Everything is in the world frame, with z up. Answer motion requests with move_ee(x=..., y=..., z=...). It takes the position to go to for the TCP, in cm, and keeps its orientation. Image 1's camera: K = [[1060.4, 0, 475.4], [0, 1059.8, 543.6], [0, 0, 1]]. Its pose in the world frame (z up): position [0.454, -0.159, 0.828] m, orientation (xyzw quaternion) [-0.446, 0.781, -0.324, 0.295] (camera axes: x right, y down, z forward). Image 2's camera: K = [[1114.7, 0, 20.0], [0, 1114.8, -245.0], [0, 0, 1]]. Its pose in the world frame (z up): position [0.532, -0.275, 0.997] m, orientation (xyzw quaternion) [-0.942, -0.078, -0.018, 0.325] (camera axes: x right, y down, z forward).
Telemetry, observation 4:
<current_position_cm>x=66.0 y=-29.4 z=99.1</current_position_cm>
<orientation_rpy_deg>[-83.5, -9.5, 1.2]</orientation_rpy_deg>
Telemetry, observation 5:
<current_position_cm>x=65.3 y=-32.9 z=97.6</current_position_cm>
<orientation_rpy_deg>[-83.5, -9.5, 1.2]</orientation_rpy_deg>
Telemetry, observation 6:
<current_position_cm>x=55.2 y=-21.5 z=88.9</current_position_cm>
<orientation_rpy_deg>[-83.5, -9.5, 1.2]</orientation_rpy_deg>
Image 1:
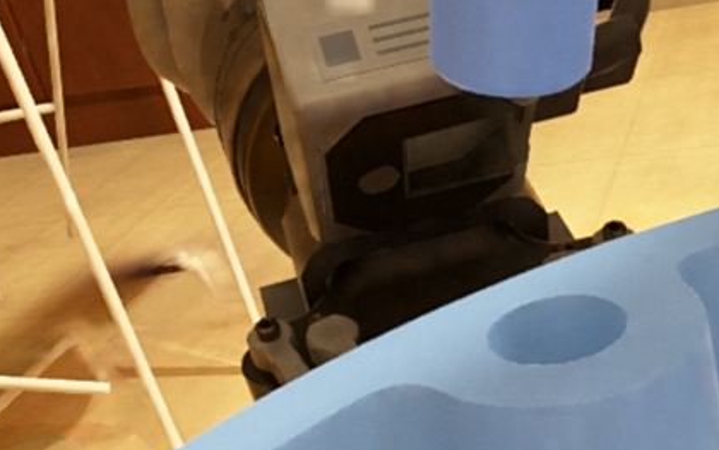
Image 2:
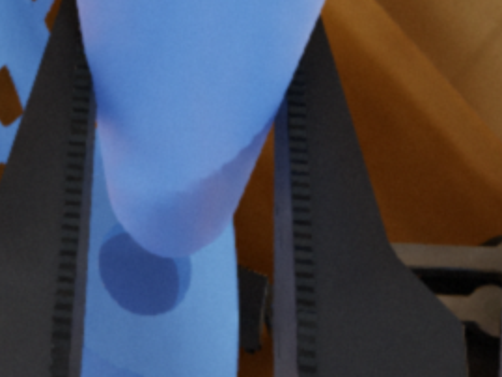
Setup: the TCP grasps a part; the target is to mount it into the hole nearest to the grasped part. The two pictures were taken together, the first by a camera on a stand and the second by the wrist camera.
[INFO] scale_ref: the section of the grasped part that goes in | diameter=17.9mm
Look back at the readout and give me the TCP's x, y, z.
x=55.2 y=-21.5 z=88.9
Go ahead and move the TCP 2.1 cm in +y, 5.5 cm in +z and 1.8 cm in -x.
move_ee(x=53.4, y=-19.4, z=94.4)
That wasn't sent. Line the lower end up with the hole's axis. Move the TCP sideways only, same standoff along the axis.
move_ee(x=55.3, y=-21.7, z=88.9)
